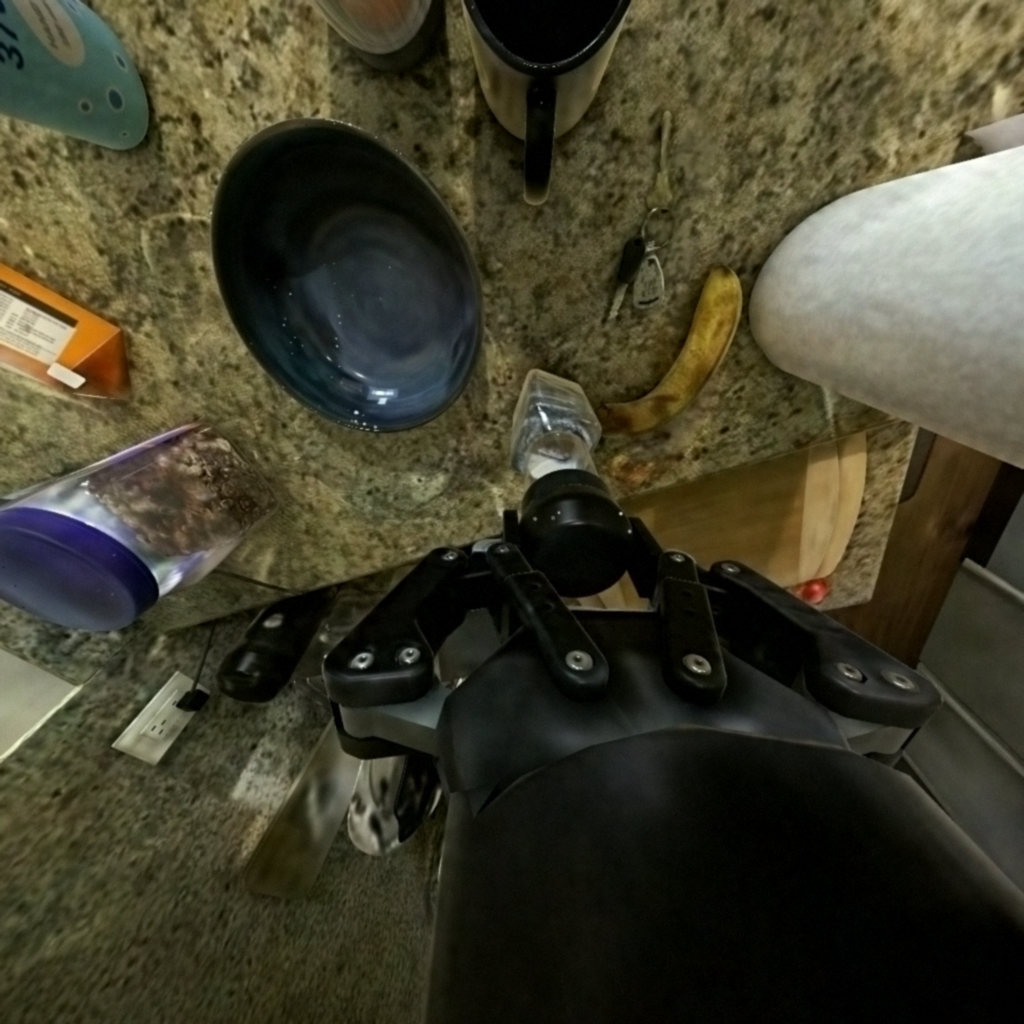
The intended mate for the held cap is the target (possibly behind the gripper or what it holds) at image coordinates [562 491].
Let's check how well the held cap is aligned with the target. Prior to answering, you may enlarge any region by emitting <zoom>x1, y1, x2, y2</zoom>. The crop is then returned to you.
<zoom>480, 420, 660, 600</zoom>
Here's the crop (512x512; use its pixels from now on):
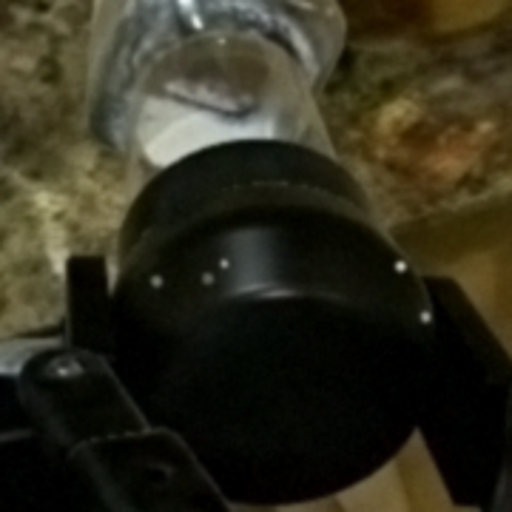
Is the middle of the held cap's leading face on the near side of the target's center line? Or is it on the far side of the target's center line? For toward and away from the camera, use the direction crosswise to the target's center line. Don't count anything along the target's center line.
Near side
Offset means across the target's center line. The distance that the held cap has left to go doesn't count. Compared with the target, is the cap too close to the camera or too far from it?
Too close
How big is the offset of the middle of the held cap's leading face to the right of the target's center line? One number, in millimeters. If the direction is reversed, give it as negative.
+0.5
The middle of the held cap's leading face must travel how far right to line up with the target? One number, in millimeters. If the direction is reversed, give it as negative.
-0.5
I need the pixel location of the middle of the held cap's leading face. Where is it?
[246, 252]
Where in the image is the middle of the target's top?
[234, 204]
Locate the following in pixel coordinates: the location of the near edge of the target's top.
[217, 111]
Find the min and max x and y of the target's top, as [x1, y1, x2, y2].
[131, 111, 339, 288]
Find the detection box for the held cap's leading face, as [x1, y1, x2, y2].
[116, 137, 376, 351]
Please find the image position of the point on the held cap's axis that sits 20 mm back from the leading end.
[259, 320]
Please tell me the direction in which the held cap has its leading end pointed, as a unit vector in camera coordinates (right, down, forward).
[0.02, -0.58, 0.82]
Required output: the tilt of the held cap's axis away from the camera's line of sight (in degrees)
35
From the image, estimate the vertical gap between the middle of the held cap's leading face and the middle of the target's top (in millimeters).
22.3
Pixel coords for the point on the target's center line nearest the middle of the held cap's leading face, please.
[245, 266]
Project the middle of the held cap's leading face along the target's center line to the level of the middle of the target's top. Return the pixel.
[234, 191]
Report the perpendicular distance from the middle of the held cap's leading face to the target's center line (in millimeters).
3.0
